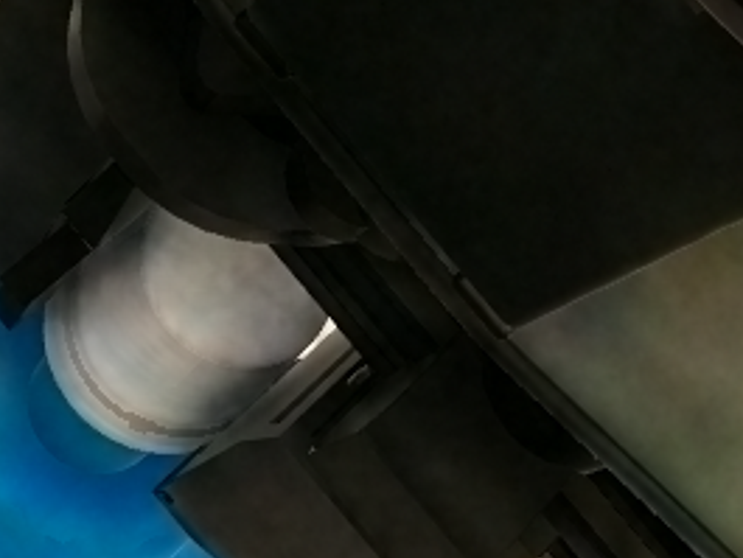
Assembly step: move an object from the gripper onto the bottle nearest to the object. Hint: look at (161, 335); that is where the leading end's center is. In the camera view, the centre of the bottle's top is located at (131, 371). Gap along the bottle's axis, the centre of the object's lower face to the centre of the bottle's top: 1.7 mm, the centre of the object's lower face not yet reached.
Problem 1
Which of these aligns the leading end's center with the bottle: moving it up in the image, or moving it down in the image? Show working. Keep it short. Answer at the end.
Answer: Leading end at (161, 335), bottle at (131, 371)
Gap along the axis ≈ 1.7 mm
Pushed straight on, it lands at (155, 340)
Its miss has a component of 34.1 px up in the image
Scale that way ≈ 9.22 px/mm
Offset = 34.1 / 9.22 = 3.7 mm
So: Down

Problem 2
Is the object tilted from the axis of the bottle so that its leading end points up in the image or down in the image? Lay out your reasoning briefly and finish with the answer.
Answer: Leading end at (161, 335)
20 mm back along its center line: (227, 278)
If it were straight, that would be at (233, 268)
The difference has a component of 11.0 px down in the image
At about 10.07 px/mm, that's 11.0 / 10.07 = 1.1 mm
Its rear end leans asin(1.1 / 20) = 3° that way, so its leading end points up in the image
So: Up

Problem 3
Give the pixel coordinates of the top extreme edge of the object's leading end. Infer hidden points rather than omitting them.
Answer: (167, 222)

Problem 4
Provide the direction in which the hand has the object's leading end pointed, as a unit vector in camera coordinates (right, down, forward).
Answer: [-0.39, 0.31, 0.87]
